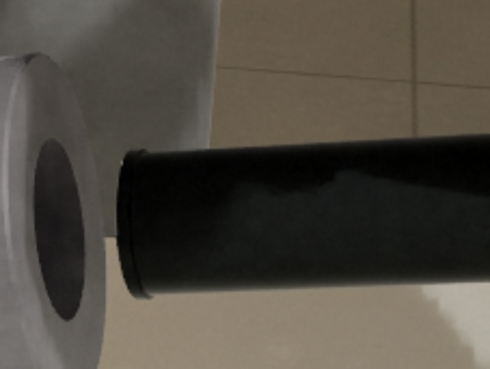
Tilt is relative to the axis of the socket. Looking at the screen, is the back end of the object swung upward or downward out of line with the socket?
downward
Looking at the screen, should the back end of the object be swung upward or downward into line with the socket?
upward
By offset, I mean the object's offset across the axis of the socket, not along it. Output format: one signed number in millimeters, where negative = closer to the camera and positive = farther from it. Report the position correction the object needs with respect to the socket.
-5.1
